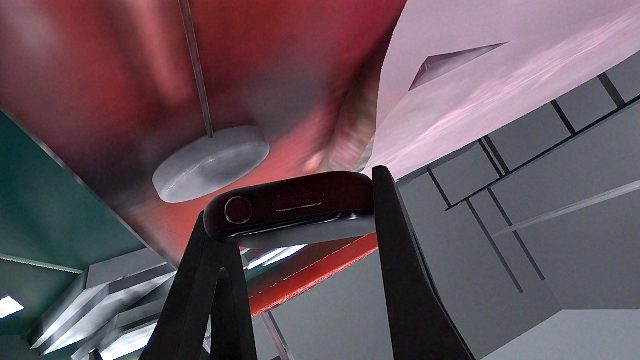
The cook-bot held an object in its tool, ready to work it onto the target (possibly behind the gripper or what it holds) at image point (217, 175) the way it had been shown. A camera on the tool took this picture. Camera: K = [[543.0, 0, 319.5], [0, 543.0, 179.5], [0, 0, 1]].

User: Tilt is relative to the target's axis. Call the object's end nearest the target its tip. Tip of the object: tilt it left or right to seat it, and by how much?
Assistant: Left by 21.3°
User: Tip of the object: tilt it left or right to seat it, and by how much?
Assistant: Left by 21.3°
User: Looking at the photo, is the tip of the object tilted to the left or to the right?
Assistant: To the right.
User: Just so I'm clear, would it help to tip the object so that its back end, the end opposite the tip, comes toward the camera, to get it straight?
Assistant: No
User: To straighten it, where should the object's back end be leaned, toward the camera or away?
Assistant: It should be leaned away from the camera.
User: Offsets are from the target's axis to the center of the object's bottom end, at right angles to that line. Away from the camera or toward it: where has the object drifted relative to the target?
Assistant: Away from it
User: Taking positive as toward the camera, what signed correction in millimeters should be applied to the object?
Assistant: +5.5 mm
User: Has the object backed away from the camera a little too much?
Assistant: Yes
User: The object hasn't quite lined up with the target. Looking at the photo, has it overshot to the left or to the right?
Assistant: It has overshot to the right.
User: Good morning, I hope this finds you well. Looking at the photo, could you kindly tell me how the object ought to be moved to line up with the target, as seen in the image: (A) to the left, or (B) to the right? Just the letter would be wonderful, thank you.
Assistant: A
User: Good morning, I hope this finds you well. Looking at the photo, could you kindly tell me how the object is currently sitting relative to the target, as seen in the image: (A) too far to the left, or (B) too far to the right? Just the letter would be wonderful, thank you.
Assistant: B
